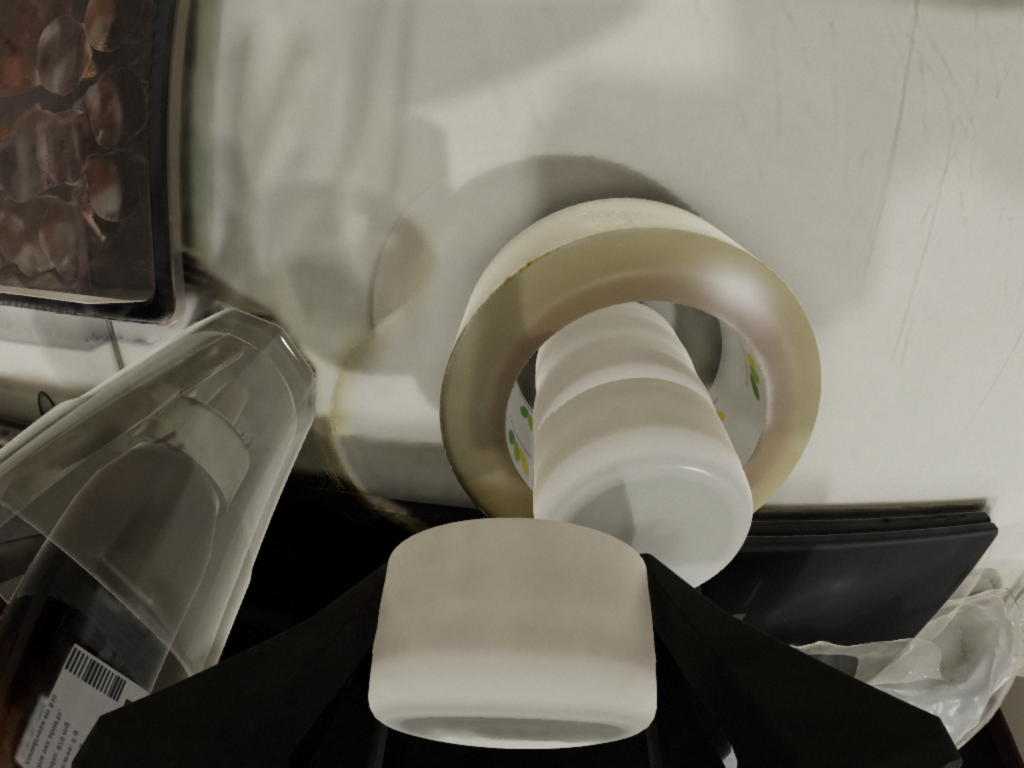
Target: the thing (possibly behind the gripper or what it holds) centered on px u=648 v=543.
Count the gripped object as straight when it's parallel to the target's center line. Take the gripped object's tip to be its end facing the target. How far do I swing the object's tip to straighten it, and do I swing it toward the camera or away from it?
13°, away from the camera

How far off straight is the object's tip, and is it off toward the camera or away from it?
13°, toward the camera

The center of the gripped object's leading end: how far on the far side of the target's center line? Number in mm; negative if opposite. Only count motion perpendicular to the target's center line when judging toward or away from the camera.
-4.8

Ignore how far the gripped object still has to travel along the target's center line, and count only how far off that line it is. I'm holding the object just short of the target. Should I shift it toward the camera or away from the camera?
I should shift it away from the camera.

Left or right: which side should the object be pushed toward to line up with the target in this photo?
right

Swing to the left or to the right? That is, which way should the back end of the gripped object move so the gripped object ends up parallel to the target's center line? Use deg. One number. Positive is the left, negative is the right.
-1

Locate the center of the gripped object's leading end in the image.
x=516, y=585

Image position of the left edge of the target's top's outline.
x=540, y=553

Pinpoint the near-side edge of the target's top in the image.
x=651, y=459

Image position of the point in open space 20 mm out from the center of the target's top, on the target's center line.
x=662, y=614

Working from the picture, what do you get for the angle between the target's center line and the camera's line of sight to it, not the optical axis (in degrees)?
49 degrees

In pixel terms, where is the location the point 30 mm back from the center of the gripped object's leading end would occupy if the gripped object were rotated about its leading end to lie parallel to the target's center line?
x=509, y=716

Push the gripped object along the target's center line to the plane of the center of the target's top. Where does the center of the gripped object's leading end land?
x=519, y=541
